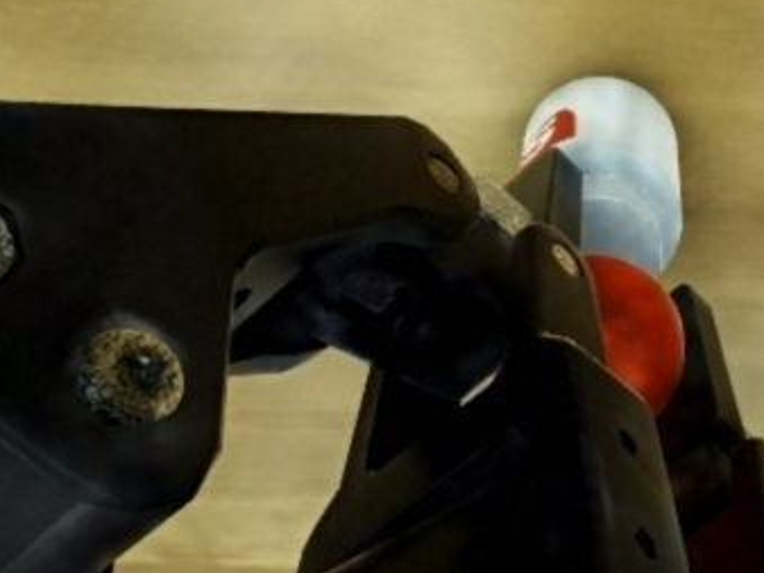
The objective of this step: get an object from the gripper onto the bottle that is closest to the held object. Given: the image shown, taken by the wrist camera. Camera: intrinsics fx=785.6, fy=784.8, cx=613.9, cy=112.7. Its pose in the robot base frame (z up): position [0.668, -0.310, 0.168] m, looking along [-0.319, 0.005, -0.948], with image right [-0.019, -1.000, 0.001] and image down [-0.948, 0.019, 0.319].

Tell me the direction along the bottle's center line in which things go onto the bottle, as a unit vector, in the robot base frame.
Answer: [0.00, 0.00, -1.00]
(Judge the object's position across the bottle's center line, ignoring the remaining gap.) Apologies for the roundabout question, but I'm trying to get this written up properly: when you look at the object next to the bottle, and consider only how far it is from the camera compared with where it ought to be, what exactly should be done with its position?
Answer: Move it closer to the camera
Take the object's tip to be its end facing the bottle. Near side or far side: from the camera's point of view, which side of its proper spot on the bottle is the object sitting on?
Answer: Far side
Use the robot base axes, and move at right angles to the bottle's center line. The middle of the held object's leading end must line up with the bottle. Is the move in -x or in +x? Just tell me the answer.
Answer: +x
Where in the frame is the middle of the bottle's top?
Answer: (595, 257)
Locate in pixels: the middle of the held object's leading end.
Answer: (586, 337)
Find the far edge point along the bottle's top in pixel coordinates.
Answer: (593, 314)
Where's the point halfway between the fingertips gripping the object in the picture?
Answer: (595, 260)
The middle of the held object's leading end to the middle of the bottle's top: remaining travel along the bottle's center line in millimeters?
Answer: 12.5 mm
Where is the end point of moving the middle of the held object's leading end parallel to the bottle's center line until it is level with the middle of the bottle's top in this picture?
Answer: (588, 294)
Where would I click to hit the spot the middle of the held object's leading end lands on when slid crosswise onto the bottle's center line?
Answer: (594, 297)
